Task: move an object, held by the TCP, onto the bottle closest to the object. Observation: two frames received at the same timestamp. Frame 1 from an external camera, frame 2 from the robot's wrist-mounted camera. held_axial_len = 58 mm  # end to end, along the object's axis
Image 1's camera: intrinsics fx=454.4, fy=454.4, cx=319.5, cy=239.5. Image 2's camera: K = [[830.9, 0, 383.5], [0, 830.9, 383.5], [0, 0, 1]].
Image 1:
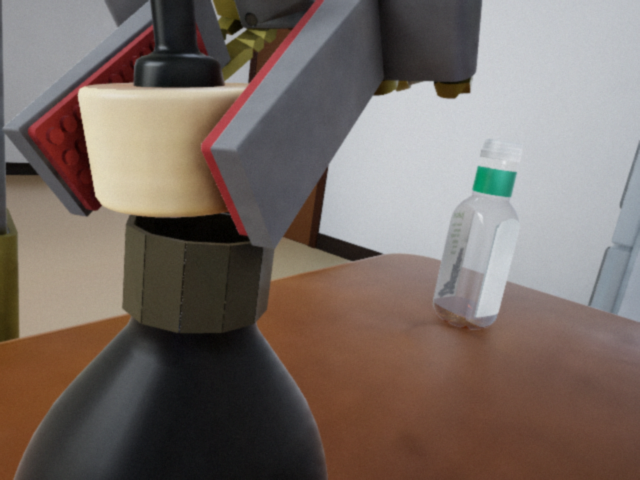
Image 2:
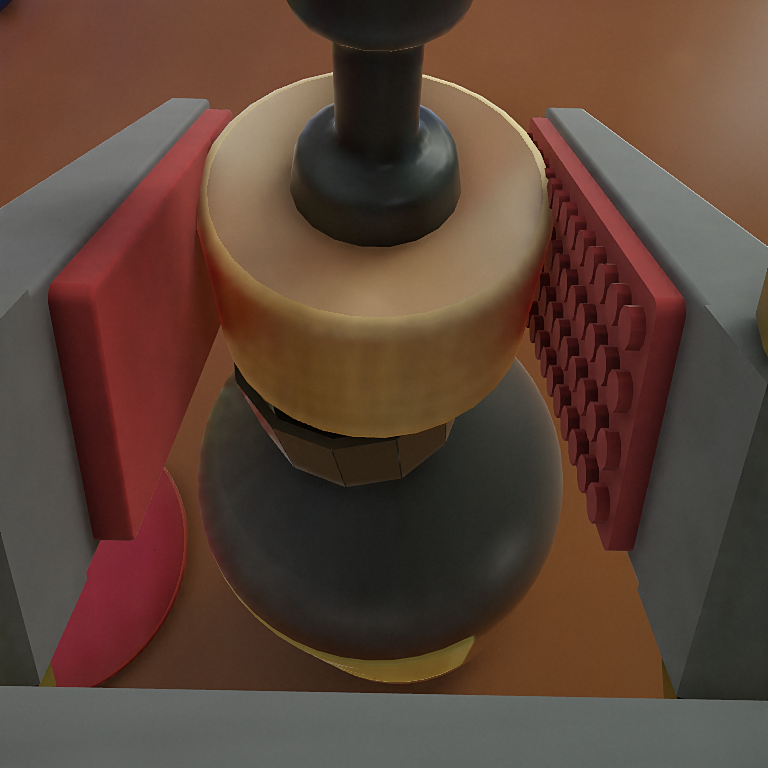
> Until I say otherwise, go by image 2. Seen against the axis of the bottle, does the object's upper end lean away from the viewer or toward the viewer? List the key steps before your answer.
Lower end at (373, 310)
30 mm back along its center line: (376, 121)
If it were straight, that would be at (351, 163)
The difference has a component of 40.2 px away from the viewer
At about 8.78 px/mm, that's 40.2 / 8.78 = 4.6 mm
Its upper end leans asin(4.6 / 30) = 9° that way, so its lower end points toward the viewer
So: Away

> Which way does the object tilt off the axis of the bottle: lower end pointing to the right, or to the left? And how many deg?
Left, 6°

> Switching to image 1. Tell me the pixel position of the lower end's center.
(190, 192)

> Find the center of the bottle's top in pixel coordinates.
(204, 224)

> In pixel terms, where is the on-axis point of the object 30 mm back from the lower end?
(176, 42)

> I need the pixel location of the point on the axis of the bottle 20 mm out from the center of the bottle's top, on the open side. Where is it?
(212, 132)

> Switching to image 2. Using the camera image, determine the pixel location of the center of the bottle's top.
(347, 335)

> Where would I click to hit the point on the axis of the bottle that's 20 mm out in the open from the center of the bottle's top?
(330, 258)

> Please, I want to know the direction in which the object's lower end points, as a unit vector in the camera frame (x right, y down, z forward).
[-0.02, 0.52, 0.85]

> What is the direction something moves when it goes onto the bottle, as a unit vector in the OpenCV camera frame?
[0.06, 0.37, 0.93]

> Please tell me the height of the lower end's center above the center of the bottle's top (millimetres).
6.5 mm

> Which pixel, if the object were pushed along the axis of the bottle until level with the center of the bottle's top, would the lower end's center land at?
(376, 332)

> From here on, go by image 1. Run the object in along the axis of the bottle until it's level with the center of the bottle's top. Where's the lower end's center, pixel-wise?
(188, 221)
